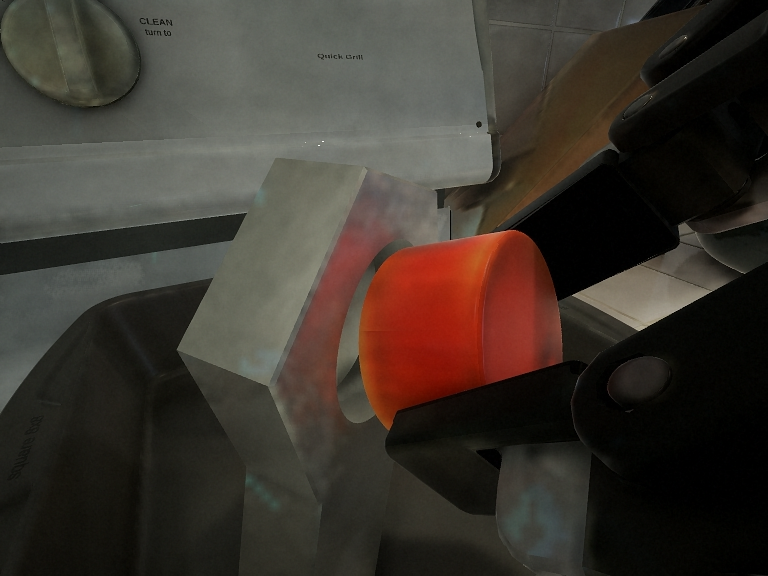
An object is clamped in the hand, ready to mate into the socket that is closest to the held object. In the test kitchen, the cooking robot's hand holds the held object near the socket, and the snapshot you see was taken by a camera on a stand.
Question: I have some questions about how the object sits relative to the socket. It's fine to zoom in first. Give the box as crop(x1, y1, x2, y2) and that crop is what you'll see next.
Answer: crop(190, 160, 580, 550)
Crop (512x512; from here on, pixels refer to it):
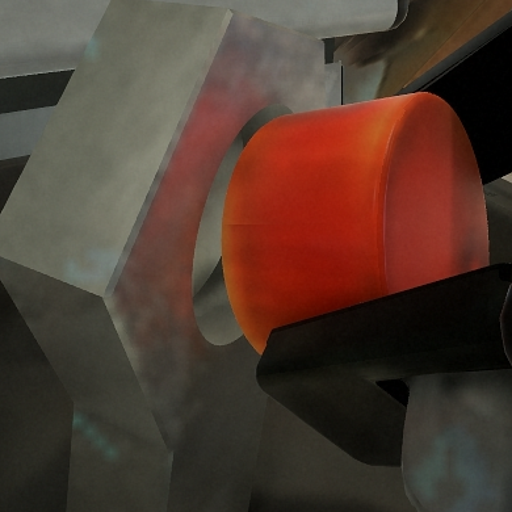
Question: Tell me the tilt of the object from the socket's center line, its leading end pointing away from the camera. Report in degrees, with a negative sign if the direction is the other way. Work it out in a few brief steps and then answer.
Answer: If it were straight, the object would be seen about 73° from end-on
It's seen about 56° from end-on
Its back end leans 73 - 56 = 17° closer to the camera, so its leading end points farther from the camera
Answer: 17
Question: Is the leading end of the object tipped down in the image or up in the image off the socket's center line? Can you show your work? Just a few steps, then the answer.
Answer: Leading end at (304, 237)
20 mm back along its center line: (416, 239)
If it were straight, that would be at (422, 271)
The difference has a component of 28.3 px up in the image
At about 6.55 px/mm, that's 28.3 / 6.55 = 4.3 mm
Its back end leans asin(4.3 / 20) = 12° that way, so its leading end points down in the image
Answer: Down
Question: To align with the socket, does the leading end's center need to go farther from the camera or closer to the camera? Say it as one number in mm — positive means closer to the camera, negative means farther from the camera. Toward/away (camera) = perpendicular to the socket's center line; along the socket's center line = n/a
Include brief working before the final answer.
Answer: Leading end at (304, 237), socket at (258, 224)
Gap along the axis ≈ 9.0 mm
Pushed straight in, it lands at (257, 224)
Its miss has a component of 1.2 px closer to the camera
Scale that way ≈ 2.08 px/mm
Offset = 1.2 / 2.08 = 0.6 mm
Answer: -0.6
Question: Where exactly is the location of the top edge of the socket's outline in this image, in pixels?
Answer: (290, 109)
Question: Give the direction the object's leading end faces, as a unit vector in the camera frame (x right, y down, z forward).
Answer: [-0.77, 0.07, 0.63]
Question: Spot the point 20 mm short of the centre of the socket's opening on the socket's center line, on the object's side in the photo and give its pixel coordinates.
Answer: (367, 255)
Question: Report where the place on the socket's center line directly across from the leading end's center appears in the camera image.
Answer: (305, 237)
